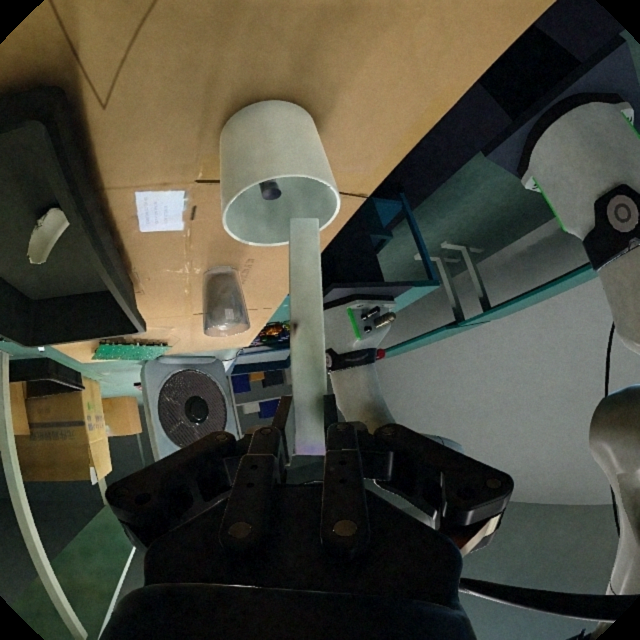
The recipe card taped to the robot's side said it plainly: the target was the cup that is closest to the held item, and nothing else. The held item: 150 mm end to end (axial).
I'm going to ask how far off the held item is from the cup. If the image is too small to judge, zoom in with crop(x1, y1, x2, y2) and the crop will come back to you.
crop(170, 80, 410, 320)
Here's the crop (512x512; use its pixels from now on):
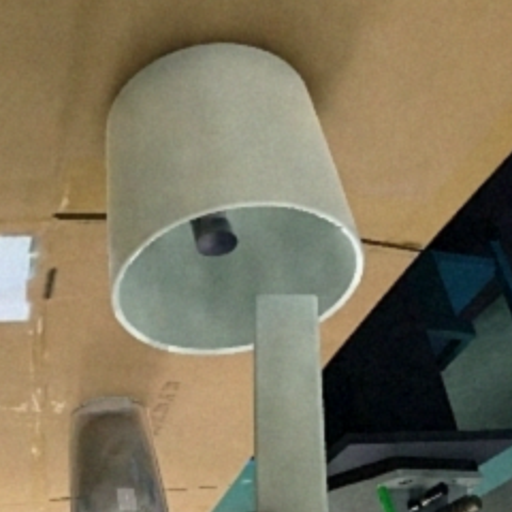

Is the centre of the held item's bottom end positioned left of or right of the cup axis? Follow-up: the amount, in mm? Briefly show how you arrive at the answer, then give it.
Leading end at (285, 296), cup at (239, 290)
Gap along the axis ≈ 5.8 mm
Pushed straight in, it lands at (281, 282)
Its miss has a component of 42.6 px right
Scale that way ≈ 3.1 px/mm
Offset = 42.6 / 3.1 = 13.7 mm
Answer: right, 13.7 mm

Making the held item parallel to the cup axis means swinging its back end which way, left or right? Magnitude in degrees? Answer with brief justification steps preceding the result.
Leading end at (285, 296)
50 mm back along its center line: (287, 442)
If it were straight, that would be at (318, 438)
The difference has a component of 30.7 px left
At about 3.47 px/mm, that's 30.7 / 3.47 = 8.8 mm
Its back end leans asin(8.8 / 50) = 10° that way, so its leading end points right
Answer: right, 10°

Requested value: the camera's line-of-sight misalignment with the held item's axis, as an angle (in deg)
56°

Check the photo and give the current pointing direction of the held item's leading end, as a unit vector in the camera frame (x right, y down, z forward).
[-0.04, -0.97, 0.24]
